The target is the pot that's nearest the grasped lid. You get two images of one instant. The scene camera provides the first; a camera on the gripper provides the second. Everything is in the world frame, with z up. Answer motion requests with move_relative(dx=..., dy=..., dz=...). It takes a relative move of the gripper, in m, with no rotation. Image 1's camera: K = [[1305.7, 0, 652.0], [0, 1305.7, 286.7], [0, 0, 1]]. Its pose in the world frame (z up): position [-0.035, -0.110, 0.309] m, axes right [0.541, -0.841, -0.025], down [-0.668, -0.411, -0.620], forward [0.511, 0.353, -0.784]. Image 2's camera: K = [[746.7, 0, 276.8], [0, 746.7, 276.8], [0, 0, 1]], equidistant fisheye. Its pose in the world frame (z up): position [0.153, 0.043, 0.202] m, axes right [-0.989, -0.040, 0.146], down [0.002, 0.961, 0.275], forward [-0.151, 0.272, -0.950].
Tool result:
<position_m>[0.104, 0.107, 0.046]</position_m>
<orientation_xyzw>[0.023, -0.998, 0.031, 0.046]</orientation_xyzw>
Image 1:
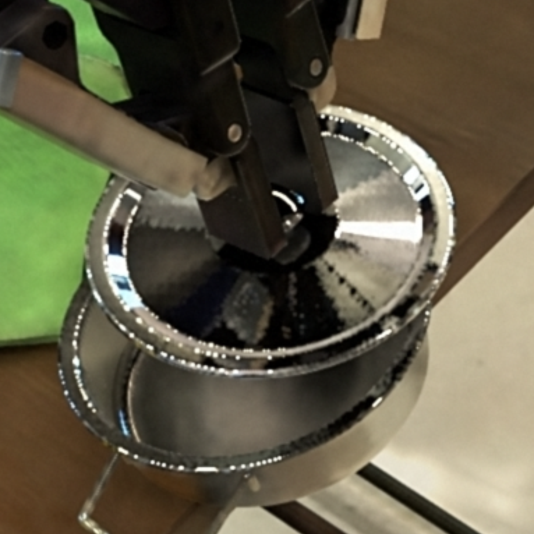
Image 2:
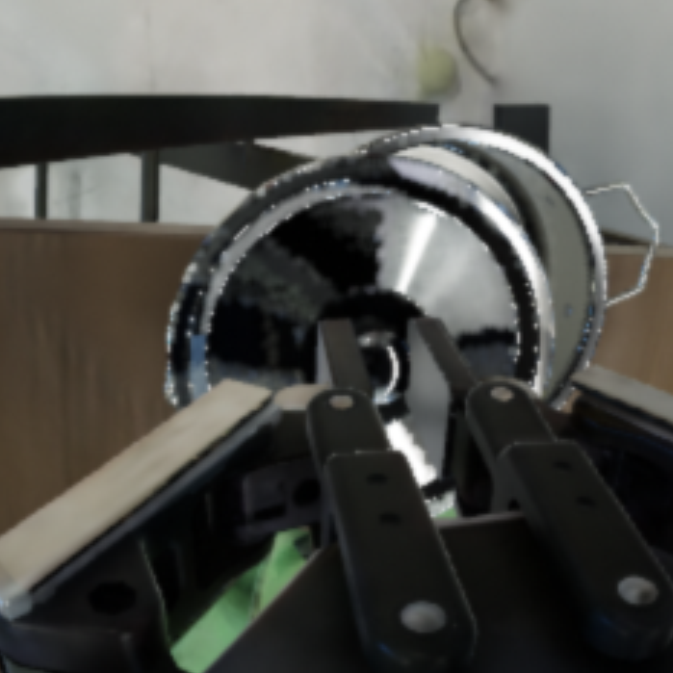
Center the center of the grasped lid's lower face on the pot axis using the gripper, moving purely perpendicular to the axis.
move_relative(dx=-0.022, dy=-0.008, dz=0.000)
